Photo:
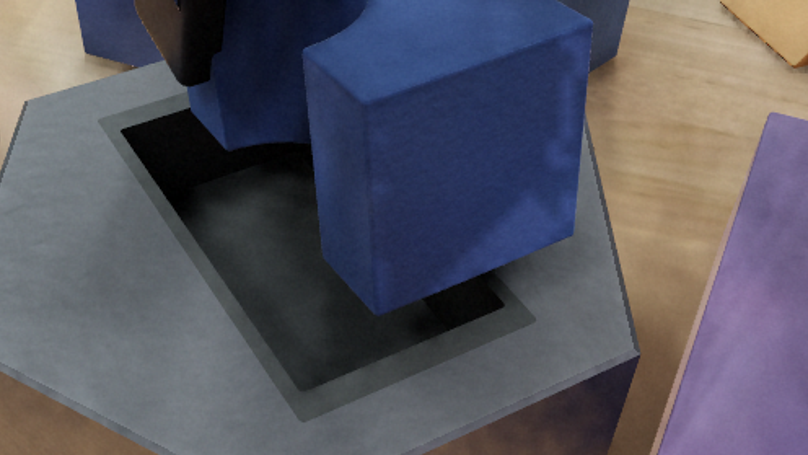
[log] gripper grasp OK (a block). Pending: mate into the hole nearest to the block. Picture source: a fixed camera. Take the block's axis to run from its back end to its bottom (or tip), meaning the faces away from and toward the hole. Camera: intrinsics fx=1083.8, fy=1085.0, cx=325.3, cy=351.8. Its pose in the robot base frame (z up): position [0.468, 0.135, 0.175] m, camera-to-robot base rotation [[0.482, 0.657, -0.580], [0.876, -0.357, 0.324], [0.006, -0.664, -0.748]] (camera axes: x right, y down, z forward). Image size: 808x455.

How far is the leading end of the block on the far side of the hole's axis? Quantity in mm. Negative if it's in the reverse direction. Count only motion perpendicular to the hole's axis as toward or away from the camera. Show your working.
Bottom at (364, 168), hole at (298, 210)
Gap along the axis ≈ 6.2 mm
Pushed straight in, it lands at (363, 195)
Its miss has a component of 16.1 px farther from the camera
Scale that way ≈ 3.59 px/mm
Offset = 16.1 / 3.59 = 4.5 mm
Final answer: +4.5
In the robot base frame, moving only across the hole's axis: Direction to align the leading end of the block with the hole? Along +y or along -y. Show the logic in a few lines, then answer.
Move right ≈ -11.9 mm, along [0.49, 0.87, 0.00]
Move farther from the camera ≈ -4.5 mm, along [-0.87, 0.49, 0.00]
y: -11.9 × 0.87 + -4.5 × 0.49 = -12.6 mm
Final answer: -y
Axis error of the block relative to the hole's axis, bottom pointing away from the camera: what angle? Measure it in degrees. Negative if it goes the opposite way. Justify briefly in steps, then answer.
If it were straight, the block would be seen about 51° from end-on
It's seen about 57° from end-on
Its back end leans 57 - 51 = 6° farther from the camera, so its bottom points closer to the camera
Final answer: -6
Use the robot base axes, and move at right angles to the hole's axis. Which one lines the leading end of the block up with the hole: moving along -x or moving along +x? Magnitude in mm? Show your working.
Move right ≈ -11.9 mm, along [0.49, 0.87, 0.00]
Move farther from the camera ≈ -4.5 mm, along [-0.87, 0.49, 0.00]
x: -11.9 × 0.49 + -4.5 × -0.87 = -1.9 mm
Final answer: -x, 1.9 mm
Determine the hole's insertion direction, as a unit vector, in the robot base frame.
[0.00, 0.00, -1.00]
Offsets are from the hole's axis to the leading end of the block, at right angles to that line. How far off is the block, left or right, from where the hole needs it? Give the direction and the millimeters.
11.9 mm right
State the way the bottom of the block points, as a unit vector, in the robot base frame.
[0.13, 0.03, -0.99]
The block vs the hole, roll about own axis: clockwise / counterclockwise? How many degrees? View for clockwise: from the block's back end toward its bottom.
Clockwise, 1°
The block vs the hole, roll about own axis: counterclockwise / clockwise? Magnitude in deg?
Clockwise, 1°
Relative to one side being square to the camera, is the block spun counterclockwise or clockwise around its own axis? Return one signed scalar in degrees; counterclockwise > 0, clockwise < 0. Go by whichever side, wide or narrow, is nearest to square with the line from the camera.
+27
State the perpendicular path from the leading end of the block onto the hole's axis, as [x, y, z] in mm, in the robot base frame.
[-1.9, -12.5, 0.0]
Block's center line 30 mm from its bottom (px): (354, 11)
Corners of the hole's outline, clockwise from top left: (118, 129), (295, 74), (508, 306), (300, 393)
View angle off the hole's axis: 49°
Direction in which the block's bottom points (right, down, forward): [0.08, 0.73, 0.68]
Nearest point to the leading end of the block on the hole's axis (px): (297, 184)
